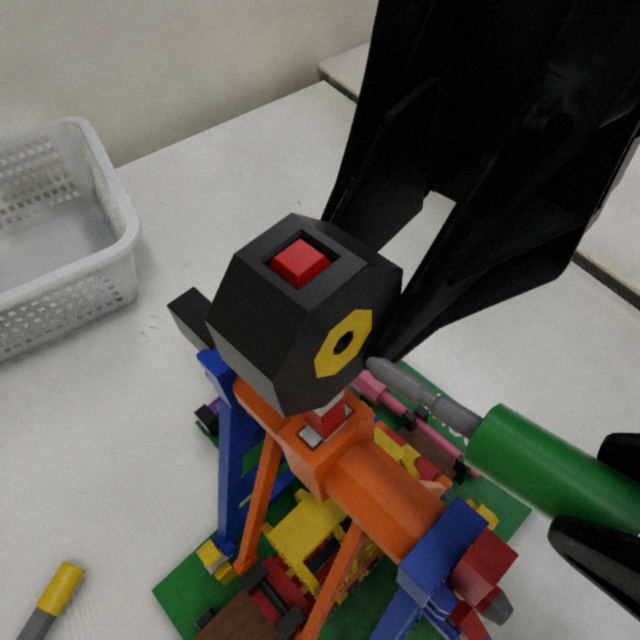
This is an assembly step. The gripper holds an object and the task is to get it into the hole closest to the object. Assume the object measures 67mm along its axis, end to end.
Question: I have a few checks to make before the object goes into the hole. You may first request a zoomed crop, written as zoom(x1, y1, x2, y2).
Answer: zoom(300, 280, 480, 460)
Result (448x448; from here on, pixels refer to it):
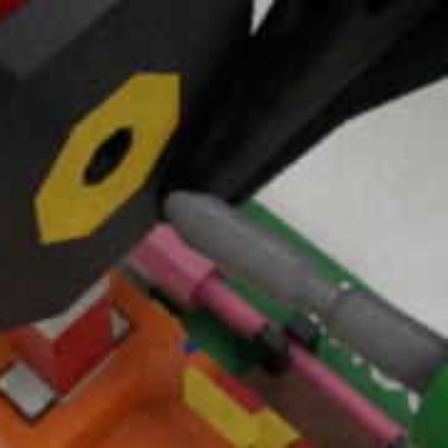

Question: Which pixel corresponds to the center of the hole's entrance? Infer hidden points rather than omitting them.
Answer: (109, 158)

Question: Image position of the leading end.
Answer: (169, 201)

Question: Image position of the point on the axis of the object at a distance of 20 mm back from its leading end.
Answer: (329, 302)

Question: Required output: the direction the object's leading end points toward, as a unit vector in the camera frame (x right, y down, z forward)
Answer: [-0.73, -0.45, 0.51]

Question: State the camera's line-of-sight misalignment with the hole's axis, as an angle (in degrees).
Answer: 66

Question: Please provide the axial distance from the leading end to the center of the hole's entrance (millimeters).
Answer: 8.7

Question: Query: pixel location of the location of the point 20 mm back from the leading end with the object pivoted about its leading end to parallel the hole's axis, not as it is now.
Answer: (321, 319)

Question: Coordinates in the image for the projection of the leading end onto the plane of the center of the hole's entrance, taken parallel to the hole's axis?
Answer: (109, 155)

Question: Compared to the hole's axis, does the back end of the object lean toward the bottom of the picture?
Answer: No

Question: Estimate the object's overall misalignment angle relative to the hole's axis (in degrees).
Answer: 6
